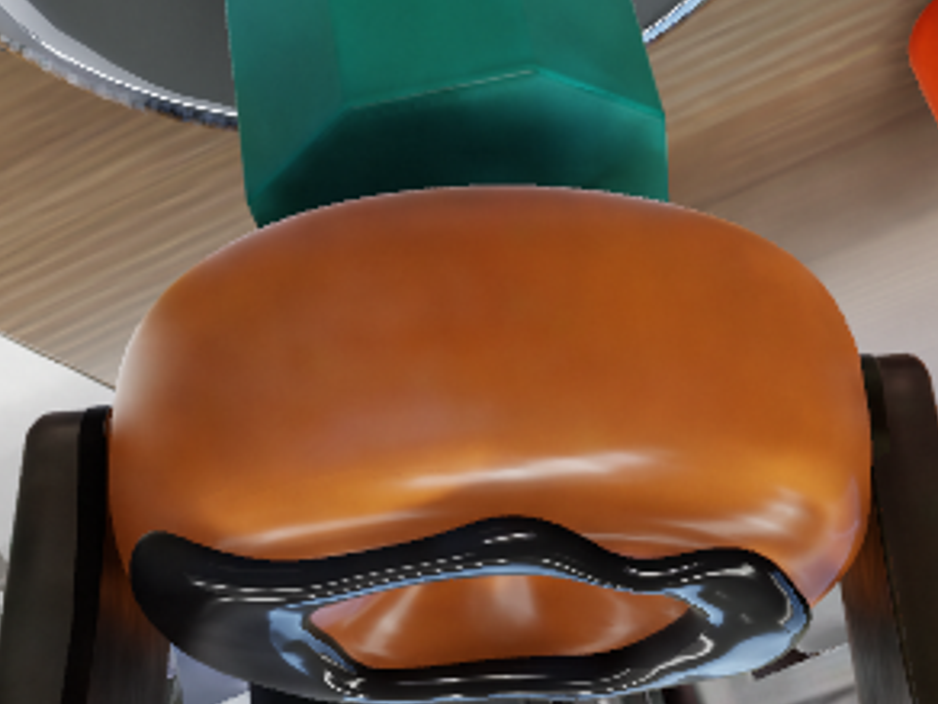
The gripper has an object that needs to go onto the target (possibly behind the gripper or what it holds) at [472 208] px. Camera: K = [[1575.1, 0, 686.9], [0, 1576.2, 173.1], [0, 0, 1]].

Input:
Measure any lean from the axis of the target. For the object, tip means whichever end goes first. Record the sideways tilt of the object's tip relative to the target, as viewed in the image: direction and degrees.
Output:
Right, 8°
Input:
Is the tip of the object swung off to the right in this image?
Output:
Yes.
